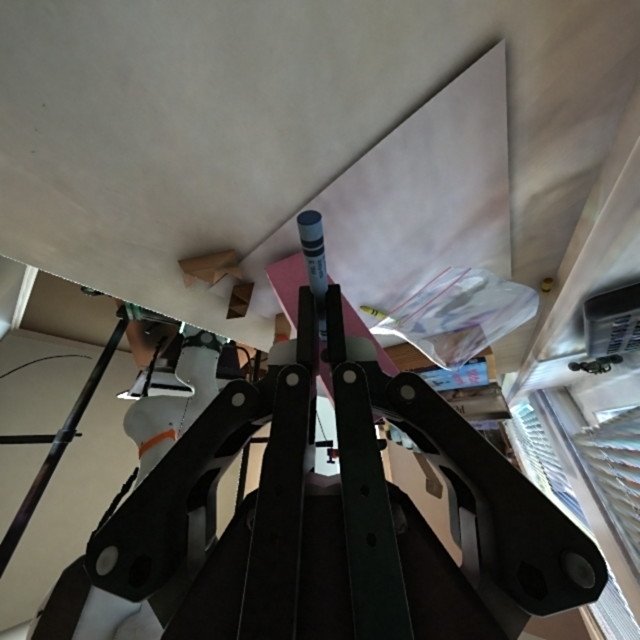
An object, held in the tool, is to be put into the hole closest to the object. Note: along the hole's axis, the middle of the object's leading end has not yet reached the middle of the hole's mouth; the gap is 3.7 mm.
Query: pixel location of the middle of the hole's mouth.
(328, 355)
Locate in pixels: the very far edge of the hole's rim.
(327, 349)
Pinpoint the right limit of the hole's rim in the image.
(334, 354)
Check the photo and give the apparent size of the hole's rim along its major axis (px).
13
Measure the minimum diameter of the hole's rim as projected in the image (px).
12
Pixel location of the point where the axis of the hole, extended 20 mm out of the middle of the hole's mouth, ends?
(326, 344)
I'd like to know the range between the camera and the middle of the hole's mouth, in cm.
14.4 cm
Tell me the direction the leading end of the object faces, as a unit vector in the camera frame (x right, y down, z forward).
[0.09, 0.53, 0.84]
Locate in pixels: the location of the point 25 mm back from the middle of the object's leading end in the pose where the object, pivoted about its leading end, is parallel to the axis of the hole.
(324, 326)
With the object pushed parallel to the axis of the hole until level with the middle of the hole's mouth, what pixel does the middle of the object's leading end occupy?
(327, 345)
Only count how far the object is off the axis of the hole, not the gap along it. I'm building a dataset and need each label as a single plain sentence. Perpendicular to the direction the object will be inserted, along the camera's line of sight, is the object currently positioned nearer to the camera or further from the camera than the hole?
It is positioned further from the camera.
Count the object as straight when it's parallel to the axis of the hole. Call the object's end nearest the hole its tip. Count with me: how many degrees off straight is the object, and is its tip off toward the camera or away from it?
3 degrees, toward the camera.
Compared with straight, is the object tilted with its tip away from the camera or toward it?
It's tilted with its tip toward the camera.
